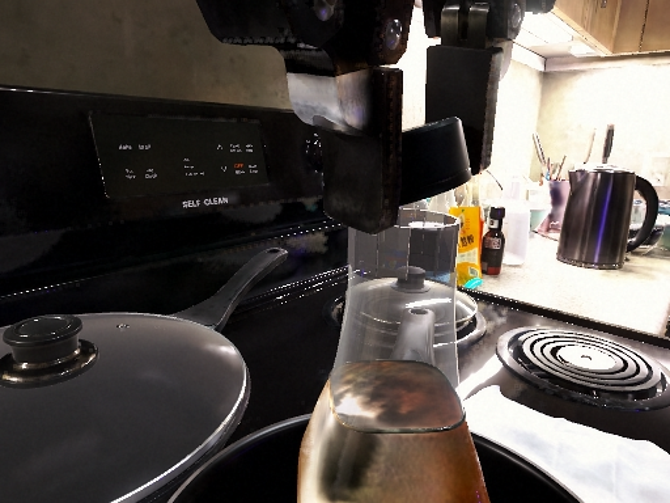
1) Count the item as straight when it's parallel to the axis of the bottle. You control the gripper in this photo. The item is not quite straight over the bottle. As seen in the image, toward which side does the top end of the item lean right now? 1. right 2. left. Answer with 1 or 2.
2
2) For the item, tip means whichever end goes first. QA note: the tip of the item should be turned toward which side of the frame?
Left
